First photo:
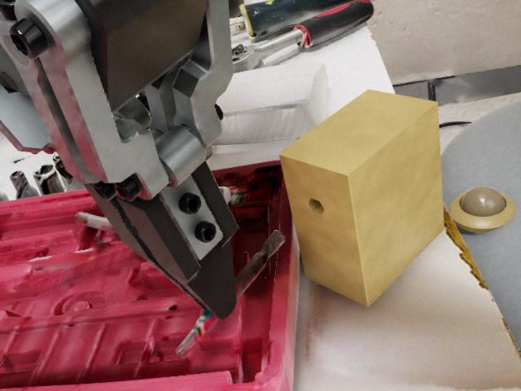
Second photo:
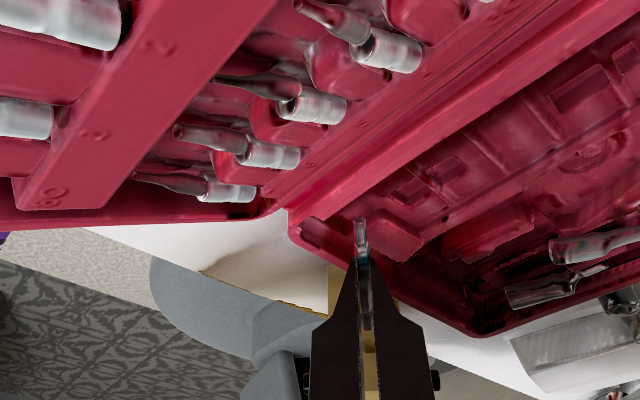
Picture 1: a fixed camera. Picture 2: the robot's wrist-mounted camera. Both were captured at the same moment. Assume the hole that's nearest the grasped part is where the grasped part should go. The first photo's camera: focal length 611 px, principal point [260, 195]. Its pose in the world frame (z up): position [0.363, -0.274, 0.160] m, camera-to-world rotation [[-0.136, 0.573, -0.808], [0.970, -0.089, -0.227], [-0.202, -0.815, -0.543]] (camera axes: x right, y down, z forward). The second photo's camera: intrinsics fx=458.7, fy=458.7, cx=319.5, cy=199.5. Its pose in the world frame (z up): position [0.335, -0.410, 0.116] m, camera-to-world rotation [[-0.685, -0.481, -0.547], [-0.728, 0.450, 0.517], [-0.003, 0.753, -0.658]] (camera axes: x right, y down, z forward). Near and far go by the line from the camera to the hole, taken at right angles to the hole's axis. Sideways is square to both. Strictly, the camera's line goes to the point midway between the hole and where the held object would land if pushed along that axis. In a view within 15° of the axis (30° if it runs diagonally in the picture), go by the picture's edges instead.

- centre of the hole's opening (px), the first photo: [316, 206]
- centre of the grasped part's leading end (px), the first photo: [281, 234]
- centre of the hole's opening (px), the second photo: [369, 345]
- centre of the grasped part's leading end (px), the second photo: [367, 326]
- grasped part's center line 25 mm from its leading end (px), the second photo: [364, 277]
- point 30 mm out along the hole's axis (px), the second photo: [366, 310]
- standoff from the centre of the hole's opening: 18 mm
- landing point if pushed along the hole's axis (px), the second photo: [369, 346]
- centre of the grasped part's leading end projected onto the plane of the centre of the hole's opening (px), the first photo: [316, 205]

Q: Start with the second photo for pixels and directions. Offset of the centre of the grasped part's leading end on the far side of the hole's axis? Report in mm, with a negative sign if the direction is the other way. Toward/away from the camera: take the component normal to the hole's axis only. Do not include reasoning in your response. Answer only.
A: 0

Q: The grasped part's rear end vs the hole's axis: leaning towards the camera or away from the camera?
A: away

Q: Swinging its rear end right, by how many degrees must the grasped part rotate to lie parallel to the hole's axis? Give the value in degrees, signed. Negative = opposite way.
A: -1

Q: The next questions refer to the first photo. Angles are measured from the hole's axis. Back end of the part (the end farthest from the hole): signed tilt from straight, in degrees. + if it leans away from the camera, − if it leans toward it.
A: 11°
